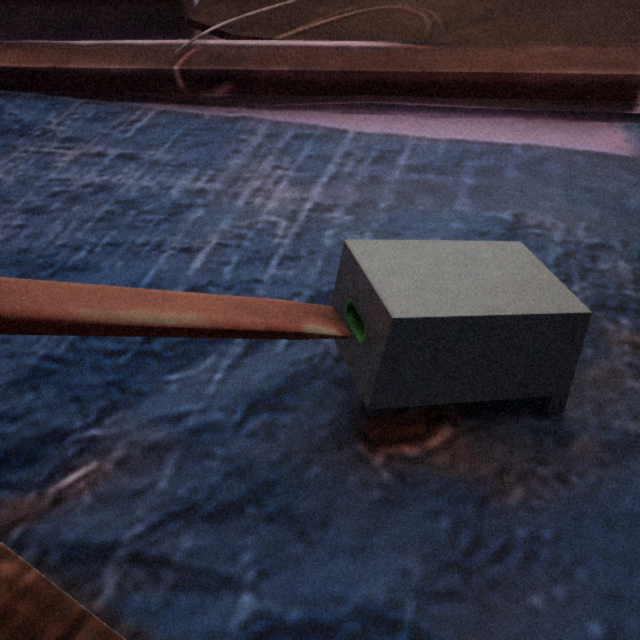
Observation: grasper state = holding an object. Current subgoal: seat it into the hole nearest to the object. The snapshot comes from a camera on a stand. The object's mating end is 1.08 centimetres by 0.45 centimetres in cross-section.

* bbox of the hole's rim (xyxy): [346, 301, 364, 341]
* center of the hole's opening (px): x=355, y=321
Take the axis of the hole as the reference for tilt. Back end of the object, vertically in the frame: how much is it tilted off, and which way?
3.6°, up
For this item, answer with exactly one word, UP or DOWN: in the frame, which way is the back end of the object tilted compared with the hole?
UP
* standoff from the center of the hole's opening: 4.9 mm
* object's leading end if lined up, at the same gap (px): x=336, y=321
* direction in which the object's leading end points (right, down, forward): [0.82, 0.04, 0.57]
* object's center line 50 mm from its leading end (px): x=129, y=311
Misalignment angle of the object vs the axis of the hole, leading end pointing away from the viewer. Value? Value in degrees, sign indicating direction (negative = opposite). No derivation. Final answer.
15.6
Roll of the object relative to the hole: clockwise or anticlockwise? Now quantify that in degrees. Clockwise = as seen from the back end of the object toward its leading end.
clockwise, 6.7°
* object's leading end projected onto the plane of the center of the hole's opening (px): x=360, y=321
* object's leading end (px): x=341, y=321
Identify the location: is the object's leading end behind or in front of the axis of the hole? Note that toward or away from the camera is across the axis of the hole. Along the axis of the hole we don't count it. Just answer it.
in front
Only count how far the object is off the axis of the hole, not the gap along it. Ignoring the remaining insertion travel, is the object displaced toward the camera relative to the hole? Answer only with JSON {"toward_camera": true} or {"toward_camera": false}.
{"toward_camera": true}
